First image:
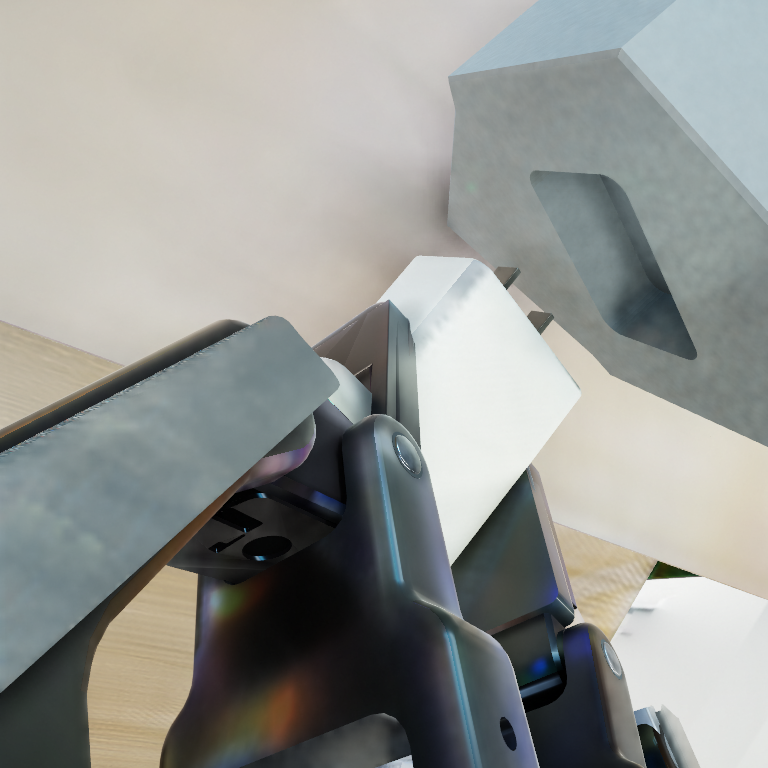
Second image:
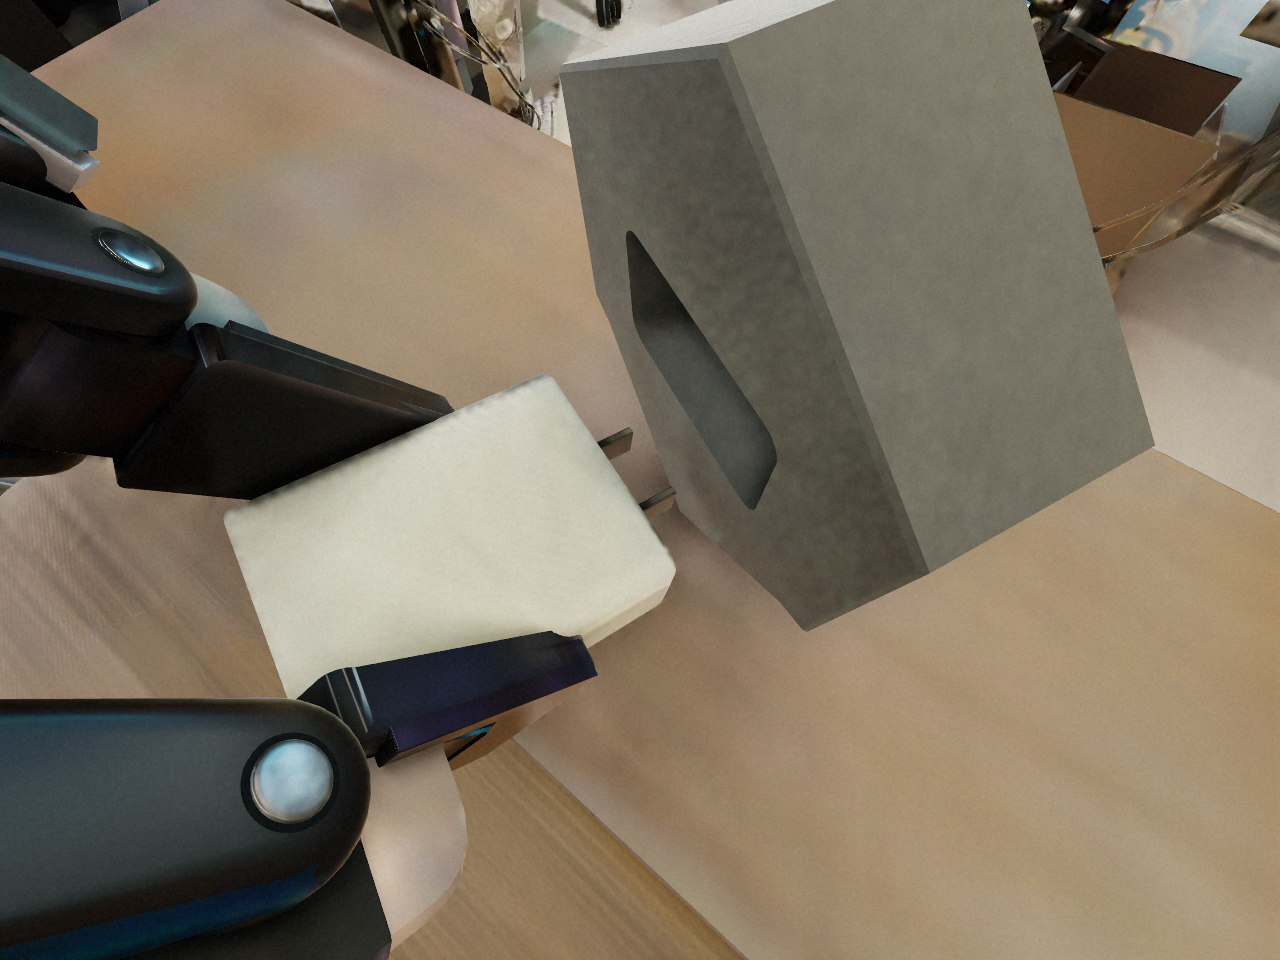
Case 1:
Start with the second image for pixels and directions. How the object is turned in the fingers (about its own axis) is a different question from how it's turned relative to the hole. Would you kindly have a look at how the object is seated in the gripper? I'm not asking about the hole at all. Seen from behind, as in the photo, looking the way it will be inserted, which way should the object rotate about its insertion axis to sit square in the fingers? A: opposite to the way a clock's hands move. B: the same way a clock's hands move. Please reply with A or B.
A
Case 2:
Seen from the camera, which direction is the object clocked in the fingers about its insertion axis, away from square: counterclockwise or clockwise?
clockwise
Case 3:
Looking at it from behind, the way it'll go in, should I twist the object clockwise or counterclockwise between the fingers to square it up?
counterclockwise
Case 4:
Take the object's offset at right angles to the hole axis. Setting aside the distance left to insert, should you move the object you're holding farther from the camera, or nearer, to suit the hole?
Nearer
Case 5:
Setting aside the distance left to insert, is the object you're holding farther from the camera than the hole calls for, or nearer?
Farther
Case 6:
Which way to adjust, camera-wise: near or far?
Near.
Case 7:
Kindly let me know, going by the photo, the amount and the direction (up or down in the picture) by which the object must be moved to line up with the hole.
Up, 9.8 mm
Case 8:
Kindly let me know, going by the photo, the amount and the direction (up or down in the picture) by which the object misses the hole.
Down, 9.8 mm
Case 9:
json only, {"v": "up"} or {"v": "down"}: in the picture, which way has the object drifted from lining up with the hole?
{"v": "down"}
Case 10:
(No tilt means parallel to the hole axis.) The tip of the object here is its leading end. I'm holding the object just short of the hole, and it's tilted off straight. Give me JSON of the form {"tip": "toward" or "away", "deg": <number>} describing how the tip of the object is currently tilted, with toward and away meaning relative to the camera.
{"tip": "away", "deg": 11}
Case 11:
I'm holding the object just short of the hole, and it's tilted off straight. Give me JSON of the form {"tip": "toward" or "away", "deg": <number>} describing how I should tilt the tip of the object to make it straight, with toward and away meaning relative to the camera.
{"tip": "toward", "deg": 11}
